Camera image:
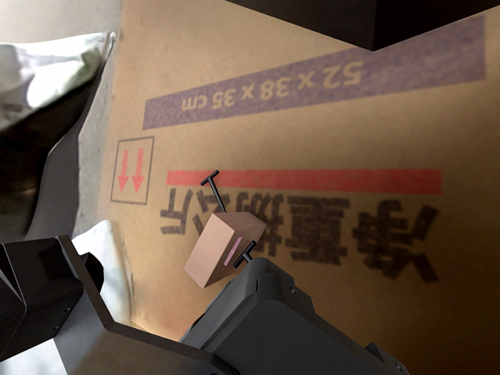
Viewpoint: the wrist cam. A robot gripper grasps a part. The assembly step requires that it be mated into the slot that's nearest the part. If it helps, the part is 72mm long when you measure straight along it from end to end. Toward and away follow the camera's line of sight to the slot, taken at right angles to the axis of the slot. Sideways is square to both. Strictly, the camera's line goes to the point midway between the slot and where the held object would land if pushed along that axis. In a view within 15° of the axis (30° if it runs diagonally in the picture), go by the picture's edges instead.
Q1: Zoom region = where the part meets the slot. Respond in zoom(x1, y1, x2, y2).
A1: zoom(190, 210, 290, 310)
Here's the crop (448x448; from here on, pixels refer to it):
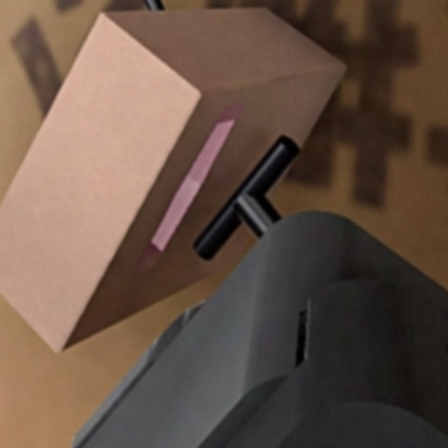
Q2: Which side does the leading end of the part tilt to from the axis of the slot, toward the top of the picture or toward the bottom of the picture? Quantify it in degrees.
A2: up, 10.3 degrees
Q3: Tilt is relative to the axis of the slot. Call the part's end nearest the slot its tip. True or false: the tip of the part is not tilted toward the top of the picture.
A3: False
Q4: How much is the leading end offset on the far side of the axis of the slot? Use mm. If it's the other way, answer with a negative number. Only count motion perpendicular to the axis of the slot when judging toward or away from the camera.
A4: 4.1
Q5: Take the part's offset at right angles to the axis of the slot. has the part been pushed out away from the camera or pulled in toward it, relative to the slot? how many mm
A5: pushed out away from the camera, 4.1 mm
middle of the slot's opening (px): (188, 189)
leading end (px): (237, 188)
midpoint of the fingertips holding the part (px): (317, 272)
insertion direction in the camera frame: [-0.75, -0.49, 0.44]
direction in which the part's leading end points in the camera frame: [-0.63, -0.61, 0.48]
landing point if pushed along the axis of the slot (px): (214, 169)
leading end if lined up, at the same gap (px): (212, 210)
